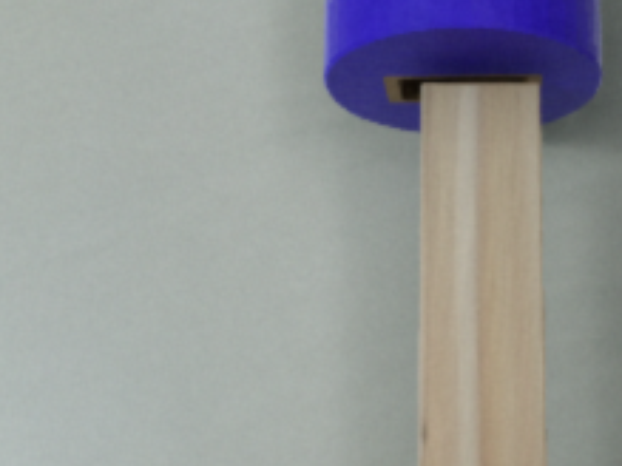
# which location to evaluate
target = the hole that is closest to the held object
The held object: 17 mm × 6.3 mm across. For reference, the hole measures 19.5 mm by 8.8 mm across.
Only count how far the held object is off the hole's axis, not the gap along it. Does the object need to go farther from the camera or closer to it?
Farther from the camera, by 6 mm.

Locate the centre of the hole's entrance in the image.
(463, 89)

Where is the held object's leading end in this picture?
(480, 89)

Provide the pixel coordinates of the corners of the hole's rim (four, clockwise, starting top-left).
(397, 78), (528, 77), (525, 99), (402, 100)

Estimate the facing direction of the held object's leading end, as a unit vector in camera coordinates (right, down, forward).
[0.00, -0.98, 0.19]

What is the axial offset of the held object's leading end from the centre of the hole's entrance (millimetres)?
3 mm
